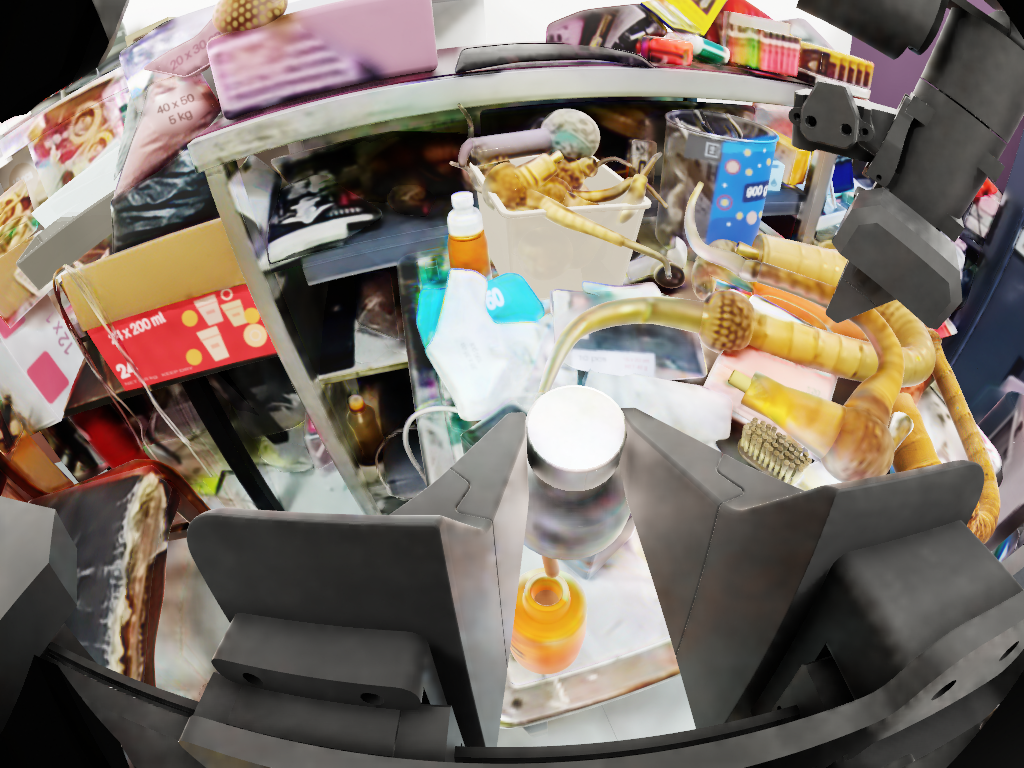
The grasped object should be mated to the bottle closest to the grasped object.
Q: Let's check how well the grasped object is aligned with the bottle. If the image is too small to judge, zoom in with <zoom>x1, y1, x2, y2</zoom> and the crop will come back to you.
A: <zoom>490, 520, 590, 620</zoom>
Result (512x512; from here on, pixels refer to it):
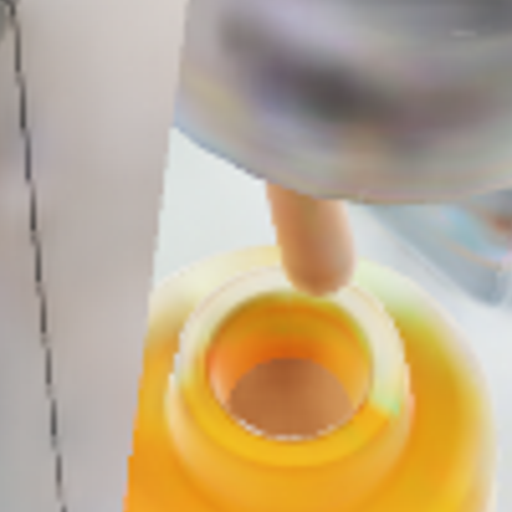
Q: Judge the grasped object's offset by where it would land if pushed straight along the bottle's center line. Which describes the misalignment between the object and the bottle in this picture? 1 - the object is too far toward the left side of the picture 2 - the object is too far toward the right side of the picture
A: 2
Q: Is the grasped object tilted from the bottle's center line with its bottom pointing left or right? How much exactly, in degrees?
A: 1° left
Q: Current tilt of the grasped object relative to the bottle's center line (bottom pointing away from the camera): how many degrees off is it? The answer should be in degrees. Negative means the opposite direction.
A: 8
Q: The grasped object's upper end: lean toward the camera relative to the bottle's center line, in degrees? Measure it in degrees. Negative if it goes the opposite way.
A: 8
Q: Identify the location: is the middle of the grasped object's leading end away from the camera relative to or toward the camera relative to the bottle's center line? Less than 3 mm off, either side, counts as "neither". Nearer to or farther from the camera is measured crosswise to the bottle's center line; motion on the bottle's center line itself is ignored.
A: away
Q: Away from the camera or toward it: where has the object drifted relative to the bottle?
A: Away from it
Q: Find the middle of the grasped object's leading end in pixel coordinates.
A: (319, 263)
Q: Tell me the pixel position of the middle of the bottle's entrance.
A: (290, 363)
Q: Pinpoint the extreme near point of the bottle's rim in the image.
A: (287, 438)
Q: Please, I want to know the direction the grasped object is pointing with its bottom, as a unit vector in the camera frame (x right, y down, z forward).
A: [0.05, 0.60, 0.80]
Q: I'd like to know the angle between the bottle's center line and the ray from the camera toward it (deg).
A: 20
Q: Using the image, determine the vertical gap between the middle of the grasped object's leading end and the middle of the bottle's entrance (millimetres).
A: 6
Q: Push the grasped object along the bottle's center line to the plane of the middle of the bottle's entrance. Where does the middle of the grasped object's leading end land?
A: (318, 288)
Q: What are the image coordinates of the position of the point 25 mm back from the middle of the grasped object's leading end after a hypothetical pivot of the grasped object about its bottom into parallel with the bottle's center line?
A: (324, 146)
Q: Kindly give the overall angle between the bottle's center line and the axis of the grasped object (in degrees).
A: 8
